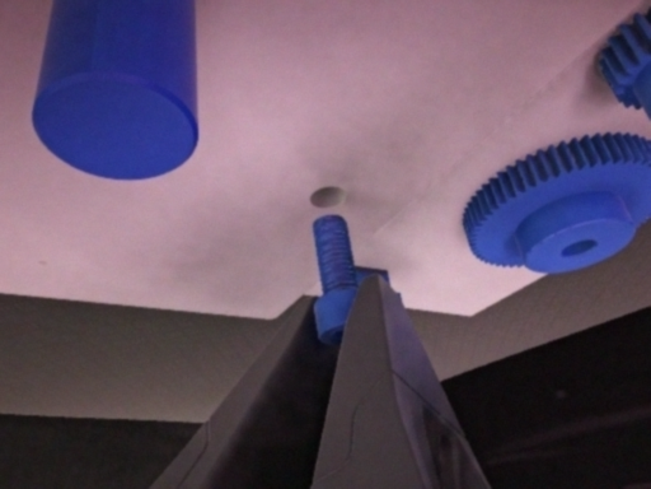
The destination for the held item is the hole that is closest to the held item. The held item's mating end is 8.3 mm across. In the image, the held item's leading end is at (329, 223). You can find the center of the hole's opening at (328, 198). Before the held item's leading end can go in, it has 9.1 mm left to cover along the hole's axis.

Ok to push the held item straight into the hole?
Not yet. Shift the held item 1 mm to the right and 2 mm away from the viewer. Then slide it straight in.
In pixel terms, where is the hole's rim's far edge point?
(329, 207)
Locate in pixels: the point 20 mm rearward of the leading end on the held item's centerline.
(343, 299)
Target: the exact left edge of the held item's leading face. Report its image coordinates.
(312, 227)
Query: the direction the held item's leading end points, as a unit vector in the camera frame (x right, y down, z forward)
[-0.15, -0.85, 0.50]
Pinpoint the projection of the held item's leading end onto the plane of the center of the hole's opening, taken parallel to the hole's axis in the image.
(324, 193)
